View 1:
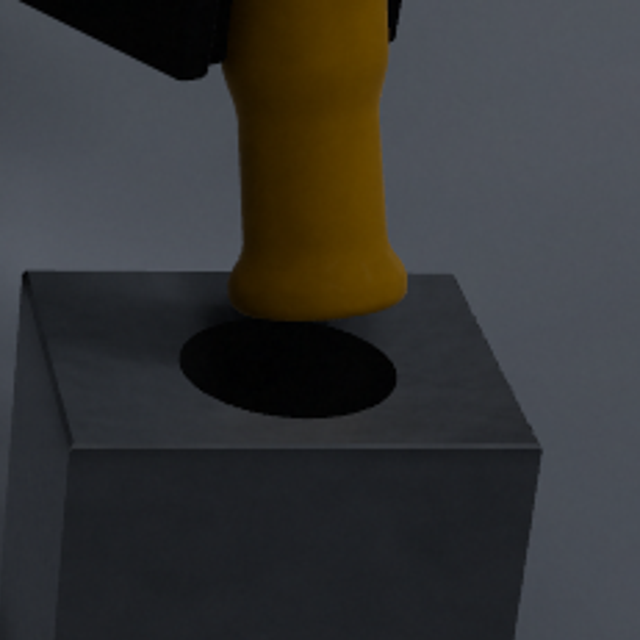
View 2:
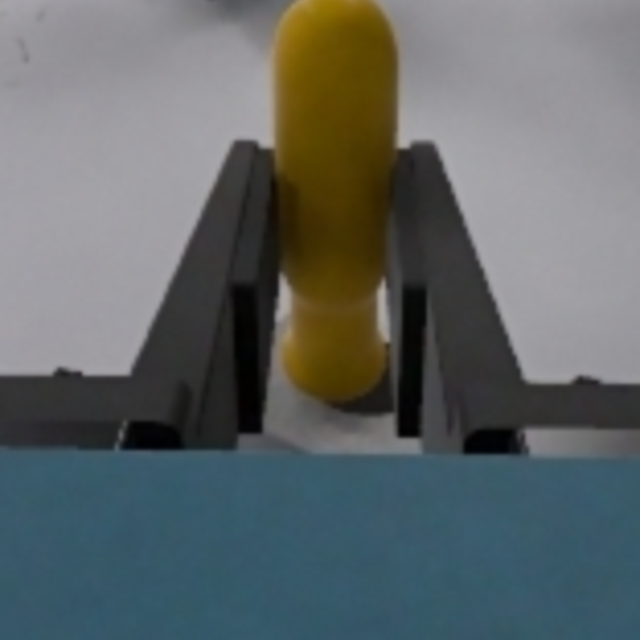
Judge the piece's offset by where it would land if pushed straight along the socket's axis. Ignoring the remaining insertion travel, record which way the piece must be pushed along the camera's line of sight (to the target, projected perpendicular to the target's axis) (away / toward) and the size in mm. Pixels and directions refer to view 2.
Away, 2.9 mm
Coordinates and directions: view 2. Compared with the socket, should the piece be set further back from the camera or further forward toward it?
Further back
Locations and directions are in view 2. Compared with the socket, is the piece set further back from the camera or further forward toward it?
Further forward
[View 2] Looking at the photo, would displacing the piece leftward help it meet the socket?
No
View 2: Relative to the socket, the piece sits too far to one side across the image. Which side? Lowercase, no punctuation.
left
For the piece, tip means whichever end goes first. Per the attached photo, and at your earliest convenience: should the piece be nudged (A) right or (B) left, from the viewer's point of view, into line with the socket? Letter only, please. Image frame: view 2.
A
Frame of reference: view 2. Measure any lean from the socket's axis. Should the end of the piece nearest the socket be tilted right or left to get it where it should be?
left
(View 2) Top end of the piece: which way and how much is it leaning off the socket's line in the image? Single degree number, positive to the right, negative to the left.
-2°
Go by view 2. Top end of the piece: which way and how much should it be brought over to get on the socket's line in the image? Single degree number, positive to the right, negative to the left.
2°
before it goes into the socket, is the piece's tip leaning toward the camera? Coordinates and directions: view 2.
no
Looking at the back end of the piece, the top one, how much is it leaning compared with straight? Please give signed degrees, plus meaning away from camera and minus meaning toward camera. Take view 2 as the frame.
-16°
